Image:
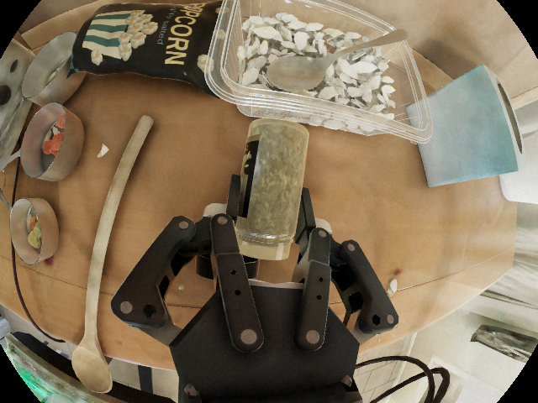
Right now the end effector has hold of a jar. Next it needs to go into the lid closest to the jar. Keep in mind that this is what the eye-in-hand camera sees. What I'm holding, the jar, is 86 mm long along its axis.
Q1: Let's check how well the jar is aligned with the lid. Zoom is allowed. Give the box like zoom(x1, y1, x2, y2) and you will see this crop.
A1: zoom(150, 80, 360, 290)
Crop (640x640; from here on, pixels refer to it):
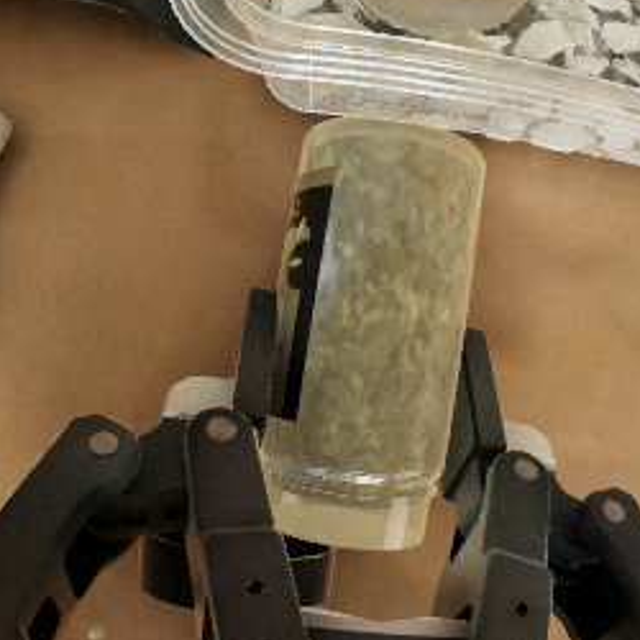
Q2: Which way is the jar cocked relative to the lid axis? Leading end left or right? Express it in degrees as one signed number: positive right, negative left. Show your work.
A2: Leading end at [338, 524]
50 mm back along its center line: [372, 301]
If it were straight, that would be at [365, 303]
The difference has a component of 5.3 px right
At about 4.47 px/mm, that's 5.3 / 4.47 = 1.2 mm
Its back end leans asin(1.2 / 50) = 1° that way, so its leading end points left
Answer: -1
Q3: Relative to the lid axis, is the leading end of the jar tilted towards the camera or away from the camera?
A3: away
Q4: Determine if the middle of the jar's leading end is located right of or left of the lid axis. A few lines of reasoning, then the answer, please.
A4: Leading end at [338, 524], lid at [238, 535]
Gap along the axis ≈ 5.9 mm
Pushed straight in, it lands at [335, 550]
Its miss has a component of 98.3 px right
Scale that way ≈ 4.44 px/mm
Offset = 98.3 / 4.44 = 22.1 mm
Answer: right
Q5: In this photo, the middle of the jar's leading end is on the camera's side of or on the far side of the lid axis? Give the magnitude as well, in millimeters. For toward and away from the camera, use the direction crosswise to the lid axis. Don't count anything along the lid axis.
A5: Hard to tell from this view: somewhere between 12.0 mm to the camera's side and 0.0 mm. A closer look or another angle would help.
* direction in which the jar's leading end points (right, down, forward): [-0.15, 0.99, -0.02]
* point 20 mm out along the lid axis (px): [248, 449]
